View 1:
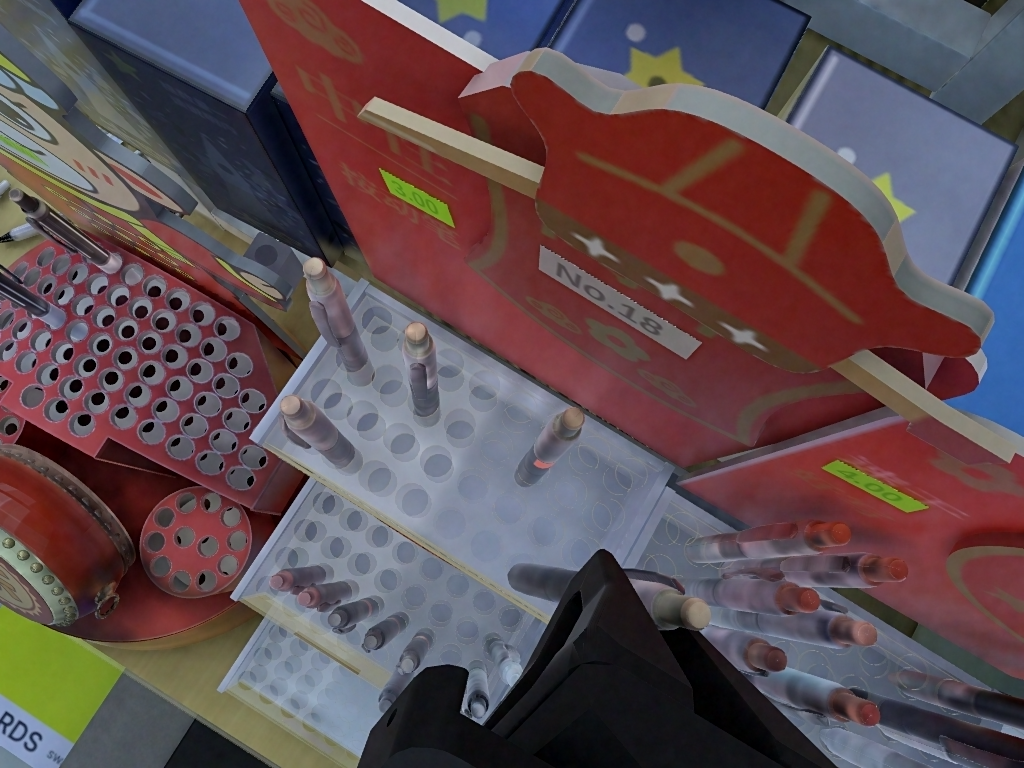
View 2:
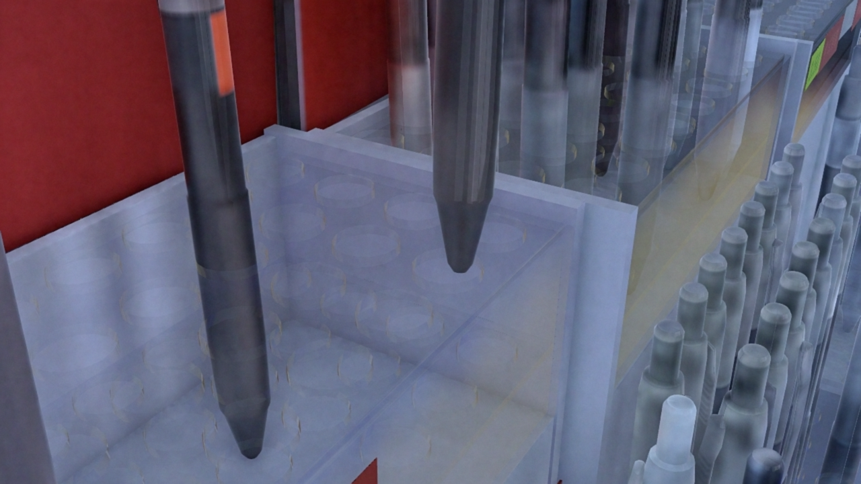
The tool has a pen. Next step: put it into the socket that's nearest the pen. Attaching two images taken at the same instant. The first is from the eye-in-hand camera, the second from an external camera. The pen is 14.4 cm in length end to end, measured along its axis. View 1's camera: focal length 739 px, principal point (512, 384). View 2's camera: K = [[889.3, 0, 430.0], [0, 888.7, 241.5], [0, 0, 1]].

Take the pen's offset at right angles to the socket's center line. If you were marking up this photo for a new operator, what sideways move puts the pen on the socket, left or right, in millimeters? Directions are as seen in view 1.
Right, 5 mm
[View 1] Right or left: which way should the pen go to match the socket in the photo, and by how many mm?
Right, 5 mm
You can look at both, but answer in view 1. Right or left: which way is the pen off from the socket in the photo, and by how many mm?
Left, 5 mm
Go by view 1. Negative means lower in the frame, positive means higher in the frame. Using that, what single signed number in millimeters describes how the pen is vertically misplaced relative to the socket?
-2 mm
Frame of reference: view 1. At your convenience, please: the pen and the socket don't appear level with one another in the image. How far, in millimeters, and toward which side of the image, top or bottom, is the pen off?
Toward the bottom, 2 mm
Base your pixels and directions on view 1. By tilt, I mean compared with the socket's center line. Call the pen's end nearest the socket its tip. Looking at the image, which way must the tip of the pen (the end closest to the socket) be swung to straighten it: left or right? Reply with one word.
right
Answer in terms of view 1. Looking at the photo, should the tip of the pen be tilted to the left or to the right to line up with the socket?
To the right.
